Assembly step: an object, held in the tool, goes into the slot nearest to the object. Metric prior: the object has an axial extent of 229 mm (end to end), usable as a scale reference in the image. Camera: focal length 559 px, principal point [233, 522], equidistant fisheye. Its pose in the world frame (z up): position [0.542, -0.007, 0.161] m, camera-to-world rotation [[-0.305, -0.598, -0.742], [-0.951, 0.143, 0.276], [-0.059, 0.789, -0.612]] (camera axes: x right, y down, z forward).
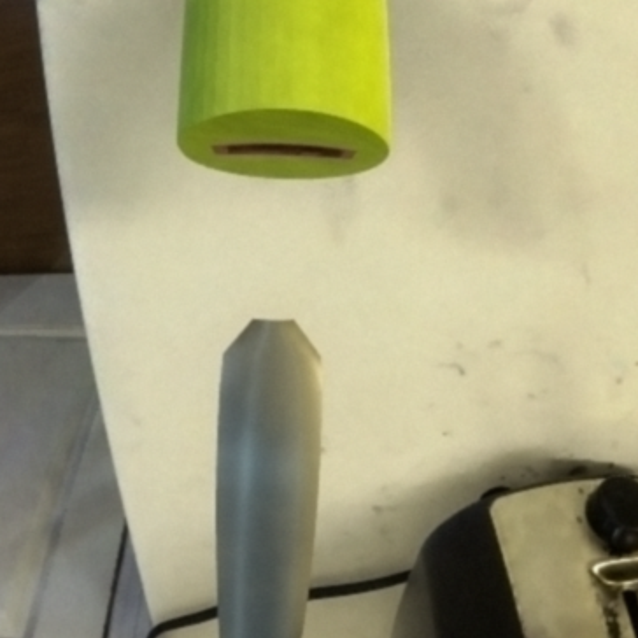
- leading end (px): [273, 318]
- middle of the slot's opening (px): [283, 149]
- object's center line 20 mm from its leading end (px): [269, 439]
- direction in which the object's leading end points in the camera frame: [0.02, -0.96, -0.29]
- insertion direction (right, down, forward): [0.03, -0.95, -0.30]
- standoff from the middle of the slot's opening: 28.5 mm
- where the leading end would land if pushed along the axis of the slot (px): [278, 154]
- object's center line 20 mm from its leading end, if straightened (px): [269, 439]
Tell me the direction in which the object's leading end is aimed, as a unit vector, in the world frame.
[0.78, -0.24, -0.58]
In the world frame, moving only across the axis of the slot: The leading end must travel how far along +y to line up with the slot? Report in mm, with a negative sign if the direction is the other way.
-1.2
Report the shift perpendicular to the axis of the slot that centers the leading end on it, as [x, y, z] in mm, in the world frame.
[1.1, -1.2, 2.0]
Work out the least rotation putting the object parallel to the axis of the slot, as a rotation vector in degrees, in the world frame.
[0, -1, 0]
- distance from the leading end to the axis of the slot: 2.5 mm
